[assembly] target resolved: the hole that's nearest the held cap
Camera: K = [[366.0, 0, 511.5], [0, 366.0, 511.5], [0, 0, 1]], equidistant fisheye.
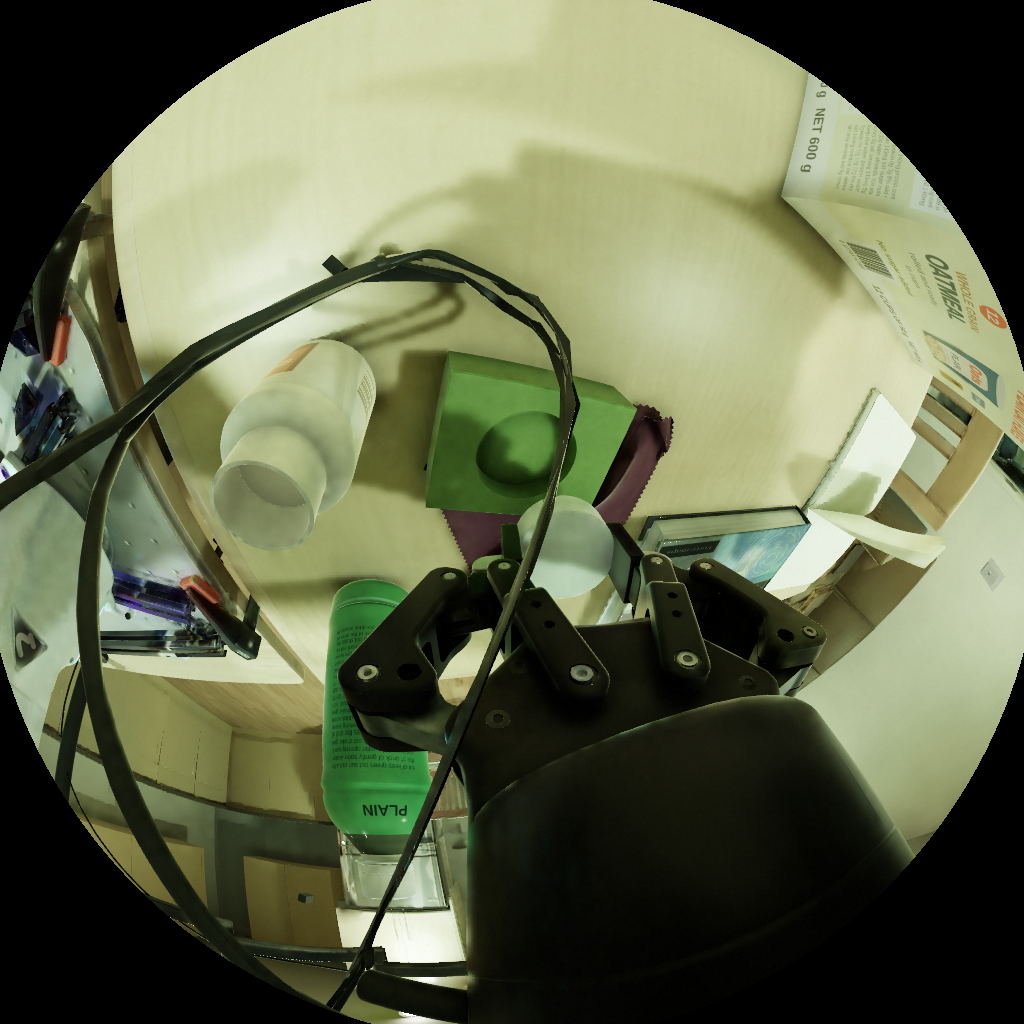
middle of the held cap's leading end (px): (559, 539)
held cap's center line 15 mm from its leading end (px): (565, 554)
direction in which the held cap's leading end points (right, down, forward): [-0.04, -0.37, 0.93]
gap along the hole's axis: 24.2 mm
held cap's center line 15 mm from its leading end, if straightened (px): (569, 562)
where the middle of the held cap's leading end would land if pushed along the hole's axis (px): (546, 506)
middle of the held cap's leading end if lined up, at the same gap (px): (540, 489)
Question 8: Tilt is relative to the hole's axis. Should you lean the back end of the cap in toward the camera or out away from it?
away
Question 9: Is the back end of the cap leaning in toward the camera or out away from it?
toward
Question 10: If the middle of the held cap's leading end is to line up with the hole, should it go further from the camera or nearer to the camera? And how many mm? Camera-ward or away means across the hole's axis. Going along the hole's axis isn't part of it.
nearer, 33.6 mm
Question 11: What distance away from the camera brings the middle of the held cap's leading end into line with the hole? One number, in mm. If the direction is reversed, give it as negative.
-33.6
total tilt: 21.8°
